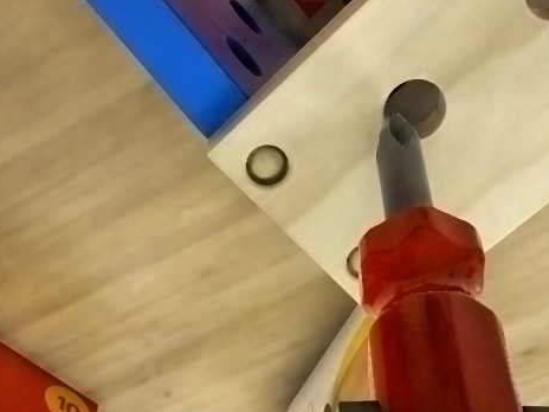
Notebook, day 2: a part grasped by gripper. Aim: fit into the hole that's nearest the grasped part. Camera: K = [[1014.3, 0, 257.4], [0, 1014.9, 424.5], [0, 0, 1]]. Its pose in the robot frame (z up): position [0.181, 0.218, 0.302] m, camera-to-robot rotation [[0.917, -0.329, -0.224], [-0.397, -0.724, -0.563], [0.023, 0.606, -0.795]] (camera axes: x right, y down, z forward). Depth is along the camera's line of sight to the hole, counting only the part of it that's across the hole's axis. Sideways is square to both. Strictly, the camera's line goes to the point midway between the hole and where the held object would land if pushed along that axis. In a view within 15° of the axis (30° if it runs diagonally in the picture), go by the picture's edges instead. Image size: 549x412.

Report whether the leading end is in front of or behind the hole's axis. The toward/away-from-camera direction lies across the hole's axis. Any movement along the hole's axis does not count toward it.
In front
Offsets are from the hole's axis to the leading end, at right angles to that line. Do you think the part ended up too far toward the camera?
Yes
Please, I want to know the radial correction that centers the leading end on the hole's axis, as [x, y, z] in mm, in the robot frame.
[5.5, -2.6, 0.0]
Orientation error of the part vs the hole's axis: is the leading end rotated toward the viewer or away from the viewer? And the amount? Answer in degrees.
Toward, 7.8°
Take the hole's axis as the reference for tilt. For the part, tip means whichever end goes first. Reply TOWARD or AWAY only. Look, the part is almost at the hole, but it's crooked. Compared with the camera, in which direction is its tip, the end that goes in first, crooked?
TOWARD
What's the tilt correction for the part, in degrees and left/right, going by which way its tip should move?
5.0° left
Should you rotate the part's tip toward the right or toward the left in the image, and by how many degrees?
Toward the left, 5.0°
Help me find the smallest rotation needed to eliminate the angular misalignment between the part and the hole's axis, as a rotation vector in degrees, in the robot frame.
[-8, 5, 0]
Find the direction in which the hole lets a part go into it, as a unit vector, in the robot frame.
[0.00, 0.00, -1.00]
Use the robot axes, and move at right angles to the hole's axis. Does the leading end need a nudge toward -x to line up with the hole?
No
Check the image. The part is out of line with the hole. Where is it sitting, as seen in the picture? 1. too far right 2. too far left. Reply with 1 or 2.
2
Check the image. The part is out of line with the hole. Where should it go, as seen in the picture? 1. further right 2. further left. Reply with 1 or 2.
1
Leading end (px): (392, 119)
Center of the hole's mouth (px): (414, 110)
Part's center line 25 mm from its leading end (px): (403, 179)
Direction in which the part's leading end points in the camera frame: [0.00, -0.72, 0.69]
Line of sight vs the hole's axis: 22.3°
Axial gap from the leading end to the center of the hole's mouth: 0.63 cm
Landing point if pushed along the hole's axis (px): (389, 110)
